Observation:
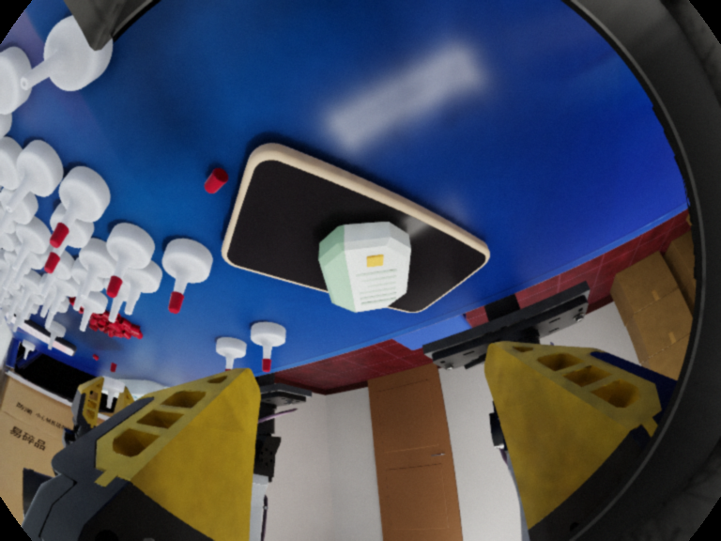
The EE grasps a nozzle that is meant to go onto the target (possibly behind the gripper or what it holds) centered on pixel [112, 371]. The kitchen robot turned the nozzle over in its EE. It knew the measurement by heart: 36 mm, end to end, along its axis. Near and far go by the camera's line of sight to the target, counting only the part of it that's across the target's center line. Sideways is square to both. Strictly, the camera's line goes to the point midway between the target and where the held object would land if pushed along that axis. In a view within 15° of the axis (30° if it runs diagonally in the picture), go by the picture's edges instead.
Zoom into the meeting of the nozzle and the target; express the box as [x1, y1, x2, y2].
[50, 330, 150, 430]
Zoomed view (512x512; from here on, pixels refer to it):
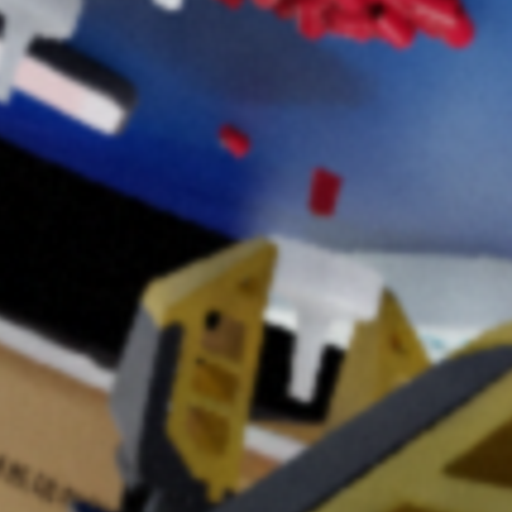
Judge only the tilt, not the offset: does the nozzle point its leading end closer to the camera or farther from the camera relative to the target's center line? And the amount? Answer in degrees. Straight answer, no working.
1° closer
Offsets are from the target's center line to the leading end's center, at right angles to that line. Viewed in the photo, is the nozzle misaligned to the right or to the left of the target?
Right
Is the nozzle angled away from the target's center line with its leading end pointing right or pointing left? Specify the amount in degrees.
1° right
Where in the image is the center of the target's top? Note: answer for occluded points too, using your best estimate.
(319, 214)
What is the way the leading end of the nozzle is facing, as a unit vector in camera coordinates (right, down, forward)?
[-0.05, -0.82, 0.58]
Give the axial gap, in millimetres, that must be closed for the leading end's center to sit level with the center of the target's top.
10.7 mm
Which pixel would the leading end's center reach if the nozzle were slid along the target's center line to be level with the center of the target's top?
(333, 217)
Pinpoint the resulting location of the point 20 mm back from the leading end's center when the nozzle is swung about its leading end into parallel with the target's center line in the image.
(312, 336)
